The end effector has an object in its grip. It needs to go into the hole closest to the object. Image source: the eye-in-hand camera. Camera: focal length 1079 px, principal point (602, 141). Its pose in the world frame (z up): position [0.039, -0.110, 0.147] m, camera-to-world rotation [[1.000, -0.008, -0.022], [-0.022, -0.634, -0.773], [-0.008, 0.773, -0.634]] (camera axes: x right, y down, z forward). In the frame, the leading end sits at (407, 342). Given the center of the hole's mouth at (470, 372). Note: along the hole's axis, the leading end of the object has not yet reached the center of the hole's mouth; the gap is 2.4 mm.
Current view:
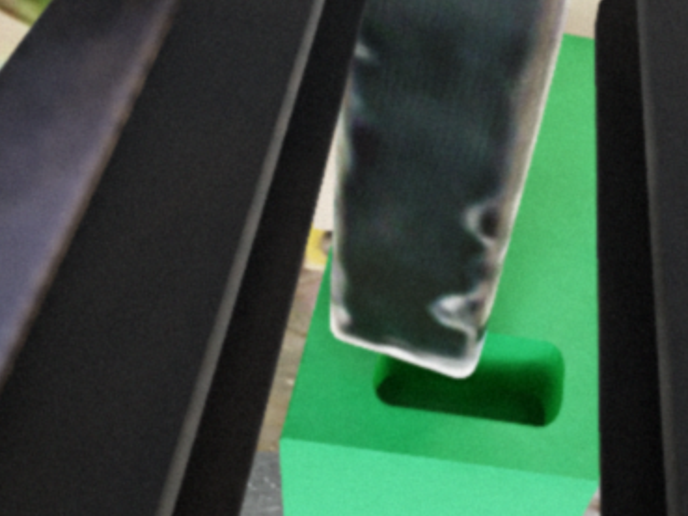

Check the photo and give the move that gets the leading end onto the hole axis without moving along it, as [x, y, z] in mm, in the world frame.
[9.4, -2.2, 2.4]

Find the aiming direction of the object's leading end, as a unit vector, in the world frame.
[-0.22, -0.97, 0.02]

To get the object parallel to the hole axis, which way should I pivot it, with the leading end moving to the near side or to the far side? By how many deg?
1.2° to the far side

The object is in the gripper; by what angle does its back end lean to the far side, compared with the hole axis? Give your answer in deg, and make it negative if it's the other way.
1.2

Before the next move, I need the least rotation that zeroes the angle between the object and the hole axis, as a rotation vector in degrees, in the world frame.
[1, 0, 0]

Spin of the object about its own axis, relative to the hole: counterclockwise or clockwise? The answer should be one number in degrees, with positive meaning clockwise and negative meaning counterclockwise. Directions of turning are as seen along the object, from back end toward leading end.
10.5

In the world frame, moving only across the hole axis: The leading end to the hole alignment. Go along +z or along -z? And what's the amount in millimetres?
2 mm +z

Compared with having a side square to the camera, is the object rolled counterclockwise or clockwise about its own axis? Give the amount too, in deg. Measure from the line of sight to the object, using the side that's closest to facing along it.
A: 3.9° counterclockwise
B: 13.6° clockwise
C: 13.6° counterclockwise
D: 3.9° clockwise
B

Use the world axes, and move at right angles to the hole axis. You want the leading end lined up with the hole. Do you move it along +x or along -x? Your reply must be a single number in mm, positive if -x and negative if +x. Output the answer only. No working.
-9
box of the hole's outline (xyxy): [372, 320, 564, 426]
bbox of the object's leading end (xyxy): [333, 303, 478, 382]
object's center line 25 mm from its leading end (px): (420, 243)
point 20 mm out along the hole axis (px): (487, 302)
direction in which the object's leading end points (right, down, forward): [-0.20, 0.64, 0.75]
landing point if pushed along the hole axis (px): (405, 350)
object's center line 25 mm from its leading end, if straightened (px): (419, 247)
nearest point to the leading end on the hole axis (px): (472, 364)
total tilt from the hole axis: 1.2°
